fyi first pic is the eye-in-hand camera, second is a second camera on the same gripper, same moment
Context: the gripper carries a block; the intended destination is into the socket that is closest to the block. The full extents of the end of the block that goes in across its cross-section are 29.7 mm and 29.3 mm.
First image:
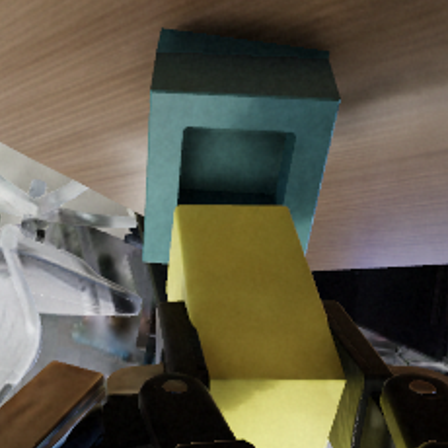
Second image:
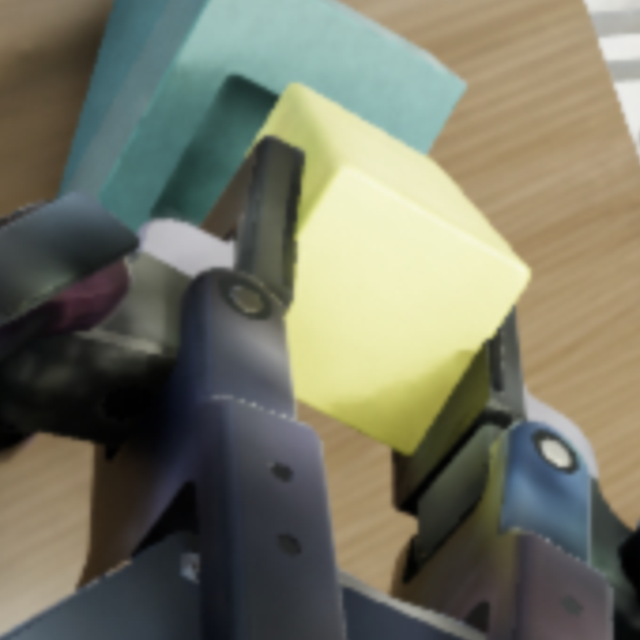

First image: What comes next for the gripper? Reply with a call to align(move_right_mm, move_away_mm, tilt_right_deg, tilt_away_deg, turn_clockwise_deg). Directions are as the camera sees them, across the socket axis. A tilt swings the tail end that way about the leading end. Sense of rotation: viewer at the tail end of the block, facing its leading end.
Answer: align(2.8, -6.8, -7, -2, -1)
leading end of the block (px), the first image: [224, 249]
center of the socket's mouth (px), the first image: [233, 178]
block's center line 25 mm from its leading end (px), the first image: [239, 314]
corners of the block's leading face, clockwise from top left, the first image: [174, 203], [289, 204], [269, 291], [165, 290]
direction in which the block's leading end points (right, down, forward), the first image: [0.00, -0.65, 0.76]
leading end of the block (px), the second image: [321, 199]
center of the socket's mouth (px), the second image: [261, 183]
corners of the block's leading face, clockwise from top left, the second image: [291, 77], [442, 166], [349, 315], [198, 233]
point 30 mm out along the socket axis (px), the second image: [296, 241]
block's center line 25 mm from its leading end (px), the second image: [341, 241]
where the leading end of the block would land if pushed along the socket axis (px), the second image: [290, 154]
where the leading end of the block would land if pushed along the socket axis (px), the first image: [223, 198]
